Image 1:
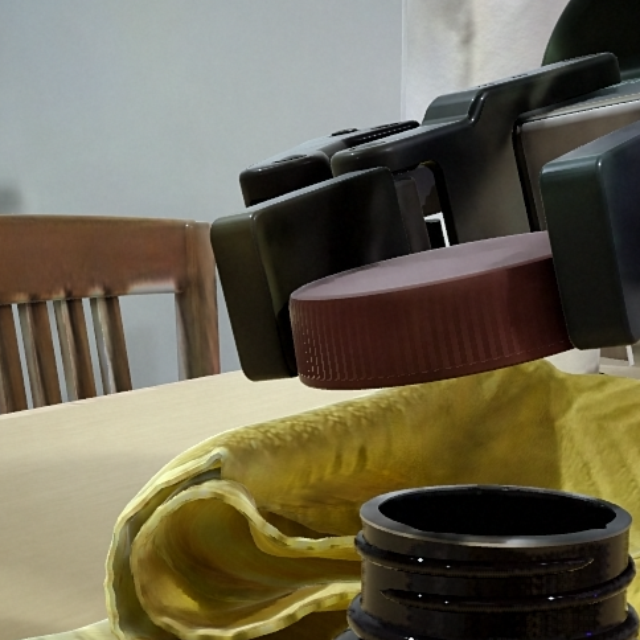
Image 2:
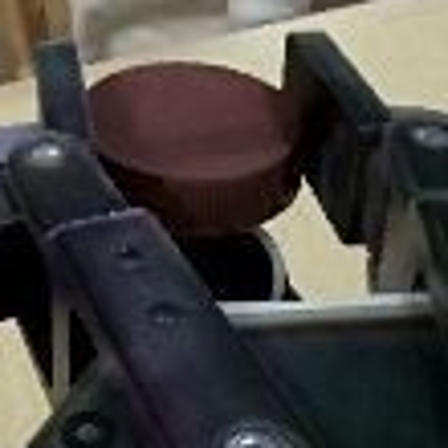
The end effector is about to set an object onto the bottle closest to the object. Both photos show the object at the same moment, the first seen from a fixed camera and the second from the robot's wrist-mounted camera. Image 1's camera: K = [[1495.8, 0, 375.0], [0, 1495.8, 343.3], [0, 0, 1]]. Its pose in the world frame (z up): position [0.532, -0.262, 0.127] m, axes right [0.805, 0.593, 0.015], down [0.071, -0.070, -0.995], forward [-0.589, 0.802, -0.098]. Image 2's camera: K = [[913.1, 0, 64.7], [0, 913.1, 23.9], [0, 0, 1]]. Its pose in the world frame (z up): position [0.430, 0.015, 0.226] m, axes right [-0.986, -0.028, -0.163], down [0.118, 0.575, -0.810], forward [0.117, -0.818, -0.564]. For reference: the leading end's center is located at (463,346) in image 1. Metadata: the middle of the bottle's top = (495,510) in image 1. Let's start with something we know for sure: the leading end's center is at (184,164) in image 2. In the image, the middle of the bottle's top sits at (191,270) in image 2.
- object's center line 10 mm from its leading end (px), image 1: (448,267)
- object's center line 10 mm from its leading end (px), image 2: (187,116)
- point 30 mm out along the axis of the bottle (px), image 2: (176,155)
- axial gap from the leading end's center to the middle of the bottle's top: 21.5 mm
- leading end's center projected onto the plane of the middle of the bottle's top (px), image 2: (194,244)
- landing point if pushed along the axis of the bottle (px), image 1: (460,516)
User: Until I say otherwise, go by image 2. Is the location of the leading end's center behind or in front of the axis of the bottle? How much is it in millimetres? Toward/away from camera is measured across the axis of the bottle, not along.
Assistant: 6.3 mm behind
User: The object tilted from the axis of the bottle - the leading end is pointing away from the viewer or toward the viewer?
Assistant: toward
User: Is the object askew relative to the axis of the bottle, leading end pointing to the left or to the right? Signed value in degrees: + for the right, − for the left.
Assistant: -8
